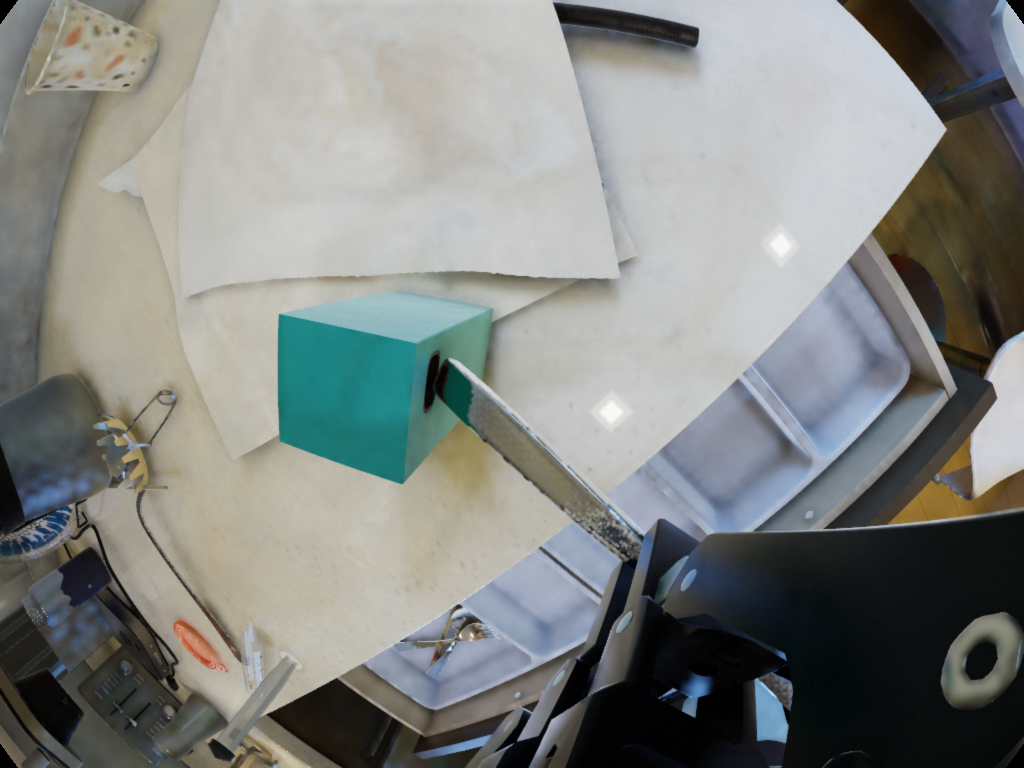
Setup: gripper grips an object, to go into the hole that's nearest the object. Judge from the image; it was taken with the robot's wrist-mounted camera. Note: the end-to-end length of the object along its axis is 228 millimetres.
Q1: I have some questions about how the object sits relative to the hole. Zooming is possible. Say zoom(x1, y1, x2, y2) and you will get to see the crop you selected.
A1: zoom(380, 260, 560, 440)
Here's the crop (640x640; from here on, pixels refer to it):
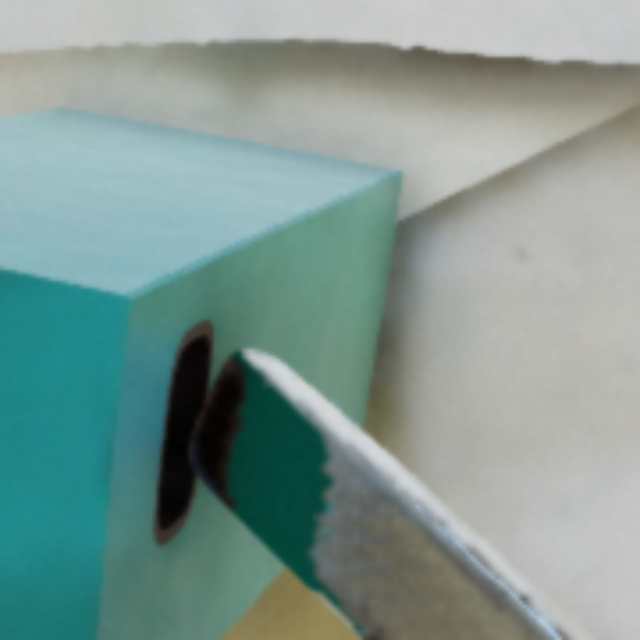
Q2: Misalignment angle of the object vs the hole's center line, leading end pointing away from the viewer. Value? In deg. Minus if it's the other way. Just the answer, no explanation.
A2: 22
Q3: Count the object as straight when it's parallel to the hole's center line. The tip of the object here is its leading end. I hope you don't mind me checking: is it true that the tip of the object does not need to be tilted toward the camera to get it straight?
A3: No
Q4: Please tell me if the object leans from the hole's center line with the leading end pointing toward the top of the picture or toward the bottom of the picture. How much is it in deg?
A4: up, 24°
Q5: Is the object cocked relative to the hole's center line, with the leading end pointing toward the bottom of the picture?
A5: no
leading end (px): (215, 397)
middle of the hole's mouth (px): (183, 433)
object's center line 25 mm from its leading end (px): (381, 552)
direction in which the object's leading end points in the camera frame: [-0.67, -0.56, 0.48]
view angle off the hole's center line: 71°
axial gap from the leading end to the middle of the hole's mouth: 2.0 mm
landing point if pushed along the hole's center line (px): (196, 393)
